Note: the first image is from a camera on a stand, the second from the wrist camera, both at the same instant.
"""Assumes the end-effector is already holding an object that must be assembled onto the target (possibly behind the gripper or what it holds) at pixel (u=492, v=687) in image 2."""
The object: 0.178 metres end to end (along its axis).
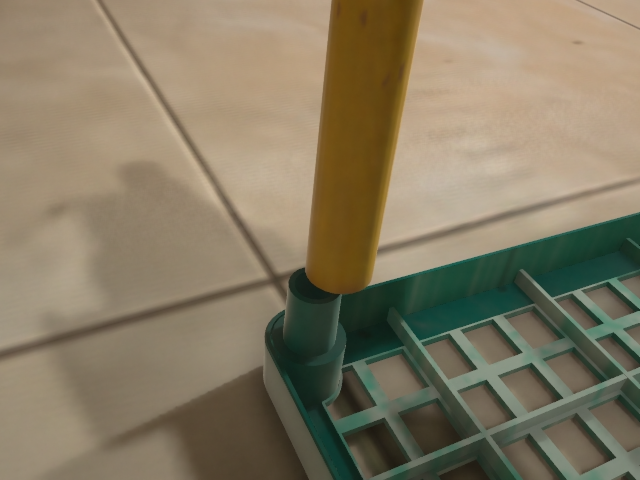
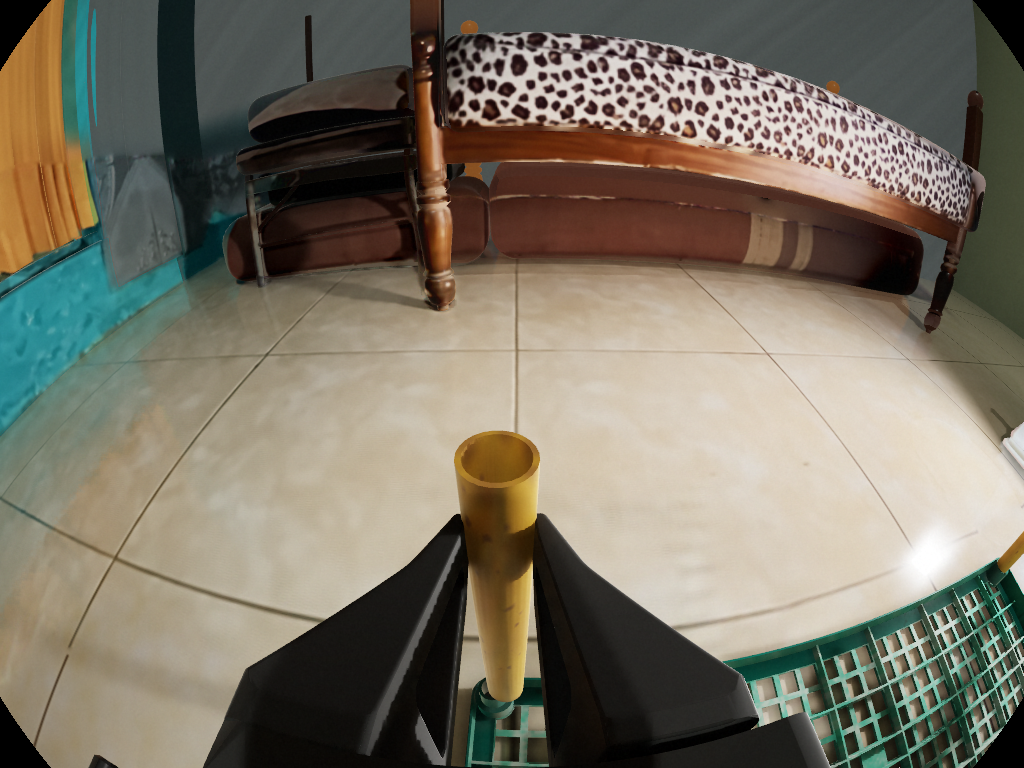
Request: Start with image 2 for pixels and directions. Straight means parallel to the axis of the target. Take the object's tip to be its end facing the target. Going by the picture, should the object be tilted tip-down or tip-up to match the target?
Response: tip-up

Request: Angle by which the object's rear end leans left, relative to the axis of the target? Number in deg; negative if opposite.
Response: -1

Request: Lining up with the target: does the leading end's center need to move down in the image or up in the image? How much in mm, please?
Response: down, 0.2 mm
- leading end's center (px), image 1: (338, 271)
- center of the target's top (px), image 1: (315, 284)
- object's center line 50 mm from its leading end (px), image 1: (361, 112)
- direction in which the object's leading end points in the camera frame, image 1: [-0.09, 0.79, 0.61]
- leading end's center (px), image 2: (505, 686)
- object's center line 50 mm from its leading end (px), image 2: (504, 658)
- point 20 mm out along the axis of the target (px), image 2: (490, 679)
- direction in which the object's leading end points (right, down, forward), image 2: [0.00, 0.85, 0.53]
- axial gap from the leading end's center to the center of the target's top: 2.5 mm
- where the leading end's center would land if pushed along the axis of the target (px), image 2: (505, 687)
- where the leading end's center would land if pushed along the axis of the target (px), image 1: (337, 277)

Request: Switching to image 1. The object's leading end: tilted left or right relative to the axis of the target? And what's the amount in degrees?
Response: 0°
